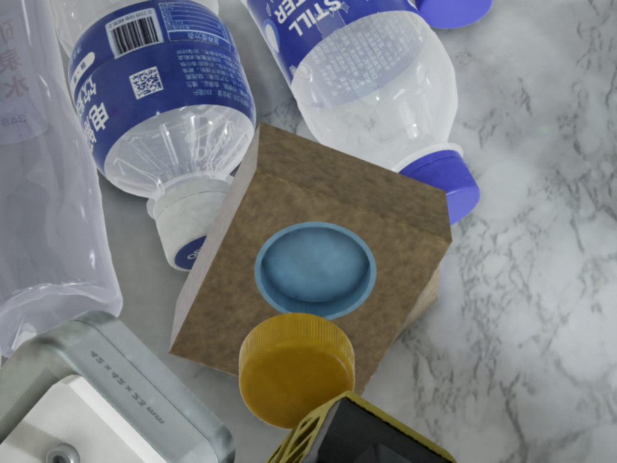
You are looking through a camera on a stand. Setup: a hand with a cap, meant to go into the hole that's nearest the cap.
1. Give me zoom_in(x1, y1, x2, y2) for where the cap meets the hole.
zoom_in(90, 93, 460, 463)
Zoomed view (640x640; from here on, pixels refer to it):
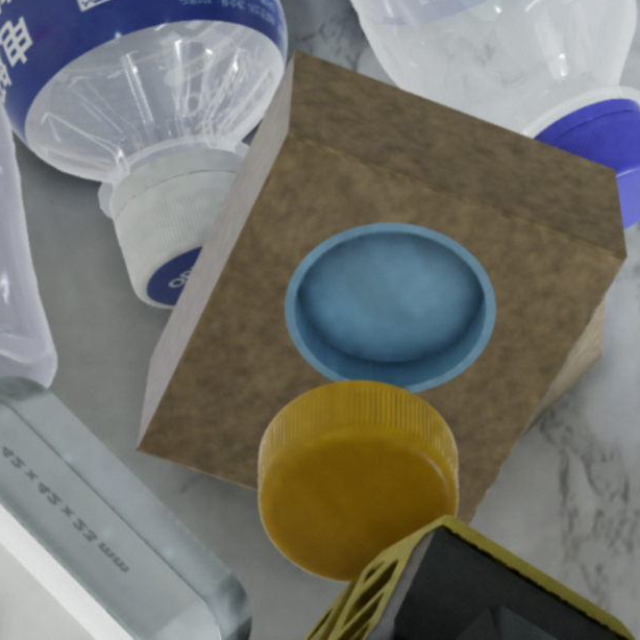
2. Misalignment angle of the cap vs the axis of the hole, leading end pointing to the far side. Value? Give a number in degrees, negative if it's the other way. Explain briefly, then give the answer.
Leading end at (358, 461)
10 mm back along its center line: (358, 501)
If it were straight, that would be at (356, 504)
The difference has a component of 2.8 px to the near side
At about 5.17 px/mm, that's 2.8 / 5.17 = 0.5 mm
Its tail end leans asin(0.5 / 10) = 3° that way, so its leading end points to the far side
Final answer: 3
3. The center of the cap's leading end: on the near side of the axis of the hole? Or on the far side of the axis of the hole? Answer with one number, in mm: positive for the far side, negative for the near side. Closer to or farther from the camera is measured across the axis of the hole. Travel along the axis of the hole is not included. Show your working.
Leading end at (358, 461), hole at (390, 310)
Gap along the axis ≈ 47.6 mm
Pushed straight in, it lands at (363, 282)
Its miss has a component of 27.9 px to the near side
Scale that way ≈ 4.81 px/mm
Offset = 27.9 / 4.81 = 5.8 mm
Final answer: -5.8
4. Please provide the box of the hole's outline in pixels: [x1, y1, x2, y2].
[295, 231, 485, 386]
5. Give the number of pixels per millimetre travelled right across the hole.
5.9
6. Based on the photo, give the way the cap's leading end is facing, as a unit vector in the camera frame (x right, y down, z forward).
[-0.01, -0.51, 0.86]
